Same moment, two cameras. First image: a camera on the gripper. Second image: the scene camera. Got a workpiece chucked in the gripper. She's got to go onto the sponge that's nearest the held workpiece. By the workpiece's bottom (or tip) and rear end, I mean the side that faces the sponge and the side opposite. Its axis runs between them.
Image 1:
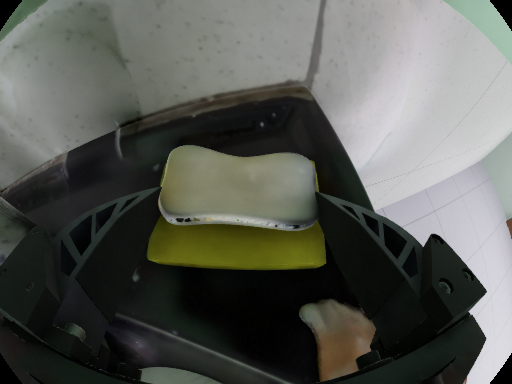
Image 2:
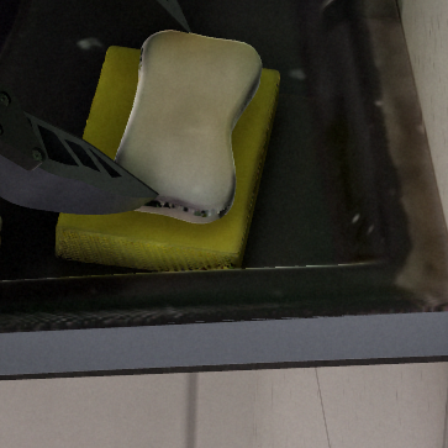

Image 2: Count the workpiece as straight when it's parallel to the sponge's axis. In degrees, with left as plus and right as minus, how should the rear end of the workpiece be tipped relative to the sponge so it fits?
+3.4°
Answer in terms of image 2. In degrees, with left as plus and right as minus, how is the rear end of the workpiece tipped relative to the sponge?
-3.4°
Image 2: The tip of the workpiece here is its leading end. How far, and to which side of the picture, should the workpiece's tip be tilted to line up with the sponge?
3.4° to the right
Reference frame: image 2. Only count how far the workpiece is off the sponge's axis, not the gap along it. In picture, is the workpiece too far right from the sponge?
Yes
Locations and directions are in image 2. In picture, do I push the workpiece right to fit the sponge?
No
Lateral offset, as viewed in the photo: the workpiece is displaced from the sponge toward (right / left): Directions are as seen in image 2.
Right
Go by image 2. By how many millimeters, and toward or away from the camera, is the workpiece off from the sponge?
5 mm toward the camera.
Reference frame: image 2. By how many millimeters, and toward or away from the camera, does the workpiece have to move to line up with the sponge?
5 mm away from the camera.
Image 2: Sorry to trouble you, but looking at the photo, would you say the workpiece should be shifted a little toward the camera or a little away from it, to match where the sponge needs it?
away
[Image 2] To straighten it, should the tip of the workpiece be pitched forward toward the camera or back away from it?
The tip should be pitched forward toward the camera.
